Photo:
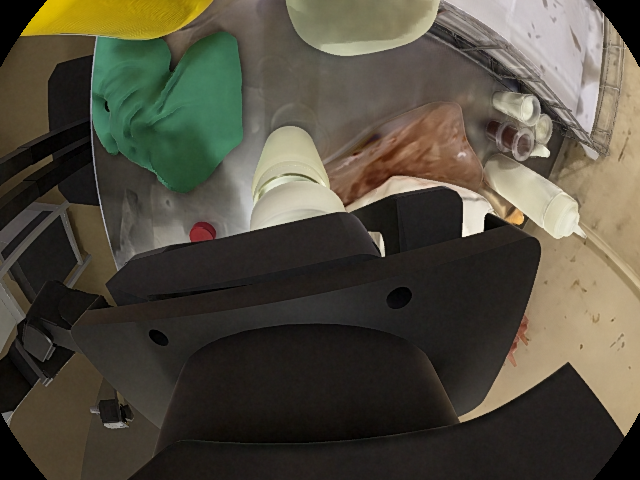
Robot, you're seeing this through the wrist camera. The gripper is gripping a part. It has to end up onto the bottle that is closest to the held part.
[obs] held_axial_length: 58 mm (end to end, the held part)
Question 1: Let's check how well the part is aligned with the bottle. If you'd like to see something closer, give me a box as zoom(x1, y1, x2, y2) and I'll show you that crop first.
zoom(210, 140, 360, 290)
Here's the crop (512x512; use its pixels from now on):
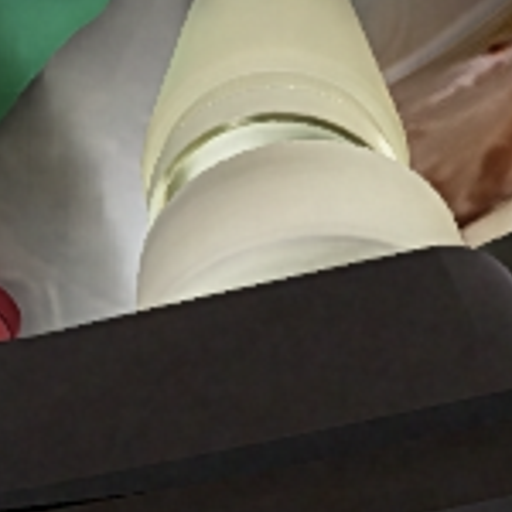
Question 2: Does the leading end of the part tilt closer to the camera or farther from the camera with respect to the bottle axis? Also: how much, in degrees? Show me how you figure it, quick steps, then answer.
Leading end at (302, 282)
10 mm back along its center line: (307, 322)
If it were straight, that would be at (305, 316)
The difference has a component of 6.5 px farther from the camera
At about 5.32 px/mm, that's 6.5 / 5.32 = 1.2 mm
Its rear end leans asin(1.2 / 10) = 7° that way, so its leading end points closer to the camera
Final answer: 7° closer
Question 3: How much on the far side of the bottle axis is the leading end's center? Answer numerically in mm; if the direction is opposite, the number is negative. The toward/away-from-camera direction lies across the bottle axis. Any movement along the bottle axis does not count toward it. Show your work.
Leading end at (302, 282), bottle at (277, 236)
Gap along the axis ≈ 20.9 mm
Pushed straight on, it lands at (297, 224)
Its miss has a component of 10.7 px closer to the camera
Scale that way ≈ 4.72 px/mm
Offset = 10.7 / 4.72 = 2.3 mm
Final answer: -2.3
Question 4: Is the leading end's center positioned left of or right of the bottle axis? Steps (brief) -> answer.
Leading end at (302, 282), bottle at (277, 236)
Gap along the axis ≈ 20.9 mm
Pushed straight on, it lands at (297, 224)
Its miss has a component of 20.6 px right
Scale that way ≈ 5.35 px/mm
Offset = 20.6 / 5.35 = 3.9 mm
Final answer: right
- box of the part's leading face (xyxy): [139, 138, 461, 397]
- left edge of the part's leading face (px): (140, 297)
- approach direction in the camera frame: [-0.12, -0.58, 0.81]
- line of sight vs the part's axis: 39°
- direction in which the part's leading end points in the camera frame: [-0.14, -0.67, 0.73]
